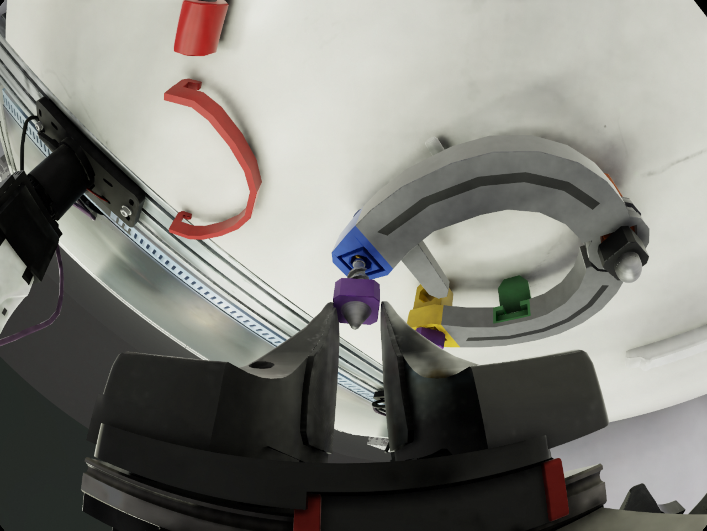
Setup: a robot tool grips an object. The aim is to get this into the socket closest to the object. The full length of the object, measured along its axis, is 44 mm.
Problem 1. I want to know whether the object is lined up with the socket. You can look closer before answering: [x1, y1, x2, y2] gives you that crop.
[290, 220, 390, 320]
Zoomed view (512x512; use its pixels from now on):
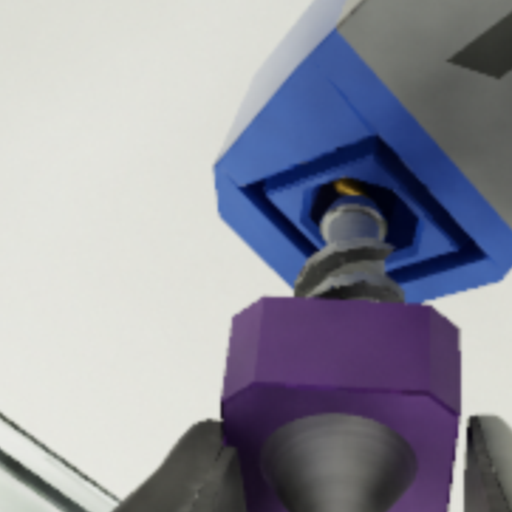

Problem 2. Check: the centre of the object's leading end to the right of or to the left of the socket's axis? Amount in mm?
Left, 1.1 mm

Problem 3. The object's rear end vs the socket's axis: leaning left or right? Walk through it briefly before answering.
Leading end at [354, 211]
30 mm back along its center line: [340, 429]
If it were straight, that would be at [272, 442]
The difference has a component of 59.4 px right
At about 10.72 px/mm, that's 59.4 / 10.72 = 5.5 mm
Its rear end leans asin(5.5 / 30) = 11° that way, so its leading end points left
Answer: Right

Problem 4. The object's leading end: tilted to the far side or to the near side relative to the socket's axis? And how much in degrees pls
Far side, 9°

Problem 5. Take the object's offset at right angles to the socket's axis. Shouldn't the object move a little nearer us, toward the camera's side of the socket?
No
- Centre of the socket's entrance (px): [361, 222]
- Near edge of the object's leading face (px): [361, 190]
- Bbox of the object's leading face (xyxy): [325, 189, 384, 232]
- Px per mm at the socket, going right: 9.2
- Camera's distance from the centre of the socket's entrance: 16.8 cm
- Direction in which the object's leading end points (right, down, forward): [0.06, -0.68, 0.73]
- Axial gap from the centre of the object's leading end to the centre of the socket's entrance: 2.0 mm
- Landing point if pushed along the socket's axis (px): [359, 197]
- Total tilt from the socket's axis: 14°
